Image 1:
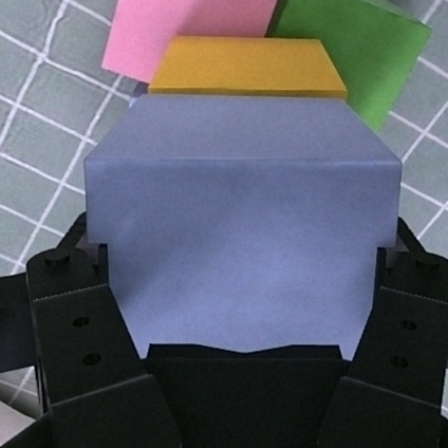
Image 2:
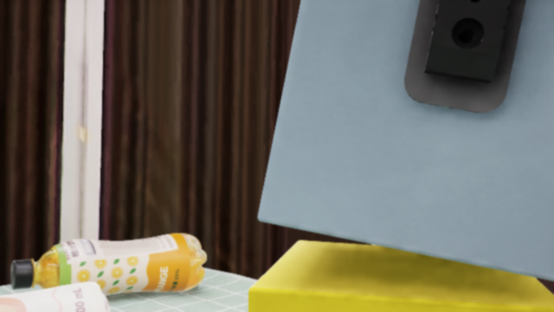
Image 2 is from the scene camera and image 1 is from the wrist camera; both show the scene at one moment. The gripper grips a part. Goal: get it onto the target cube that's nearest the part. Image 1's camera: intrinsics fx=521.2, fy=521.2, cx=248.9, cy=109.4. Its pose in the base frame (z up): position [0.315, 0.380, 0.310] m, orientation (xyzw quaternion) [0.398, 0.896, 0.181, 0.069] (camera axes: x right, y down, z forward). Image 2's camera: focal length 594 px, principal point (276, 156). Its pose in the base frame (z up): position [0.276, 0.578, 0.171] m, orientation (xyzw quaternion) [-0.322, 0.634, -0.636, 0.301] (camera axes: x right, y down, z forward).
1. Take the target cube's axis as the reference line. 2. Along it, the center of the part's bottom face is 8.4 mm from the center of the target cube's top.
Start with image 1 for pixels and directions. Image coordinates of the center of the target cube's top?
(245, 177)

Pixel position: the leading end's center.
(241, 189)

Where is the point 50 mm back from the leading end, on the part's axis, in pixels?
(241, 260)

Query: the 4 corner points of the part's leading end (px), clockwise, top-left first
(141, 92), (344, 97), (332, 278), (145, 275)

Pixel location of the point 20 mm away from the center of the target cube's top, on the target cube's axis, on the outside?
(246, 207)

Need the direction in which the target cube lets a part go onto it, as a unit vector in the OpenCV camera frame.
[-0.02, -0.38, 0.92]

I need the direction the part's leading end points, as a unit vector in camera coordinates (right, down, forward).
[-0.02, -0.23, 0.97]

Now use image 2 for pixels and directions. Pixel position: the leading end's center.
(401, 234)

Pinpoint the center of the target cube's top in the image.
(401, 265)

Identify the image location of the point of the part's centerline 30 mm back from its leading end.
(422, 130)

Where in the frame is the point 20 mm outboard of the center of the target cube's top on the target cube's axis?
(404, 194)

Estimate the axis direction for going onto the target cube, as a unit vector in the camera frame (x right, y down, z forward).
[-0.03, 1.00, 0.01]

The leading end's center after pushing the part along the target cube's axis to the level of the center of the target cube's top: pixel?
(401, 264)

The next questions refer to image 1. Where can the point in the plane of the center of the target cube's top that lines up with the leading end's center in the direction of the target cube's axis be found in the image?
(241, 178)

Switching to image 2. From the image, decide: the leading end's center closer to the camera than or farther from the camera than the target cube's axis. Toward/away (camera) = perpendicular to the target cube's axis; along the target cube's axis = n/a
farther

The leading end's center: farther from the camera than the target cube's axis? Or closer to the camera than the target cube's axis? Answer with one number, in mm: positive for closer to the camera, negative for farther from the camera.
-1.7

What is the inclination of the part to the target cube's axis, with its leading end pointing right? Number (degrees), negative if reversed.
-9

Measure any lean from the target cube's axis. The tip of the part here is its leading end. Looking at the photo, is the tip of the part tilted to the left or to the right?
To the left.

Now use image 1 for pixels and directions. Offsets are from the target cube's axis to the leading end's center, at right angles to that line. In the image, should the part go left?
No
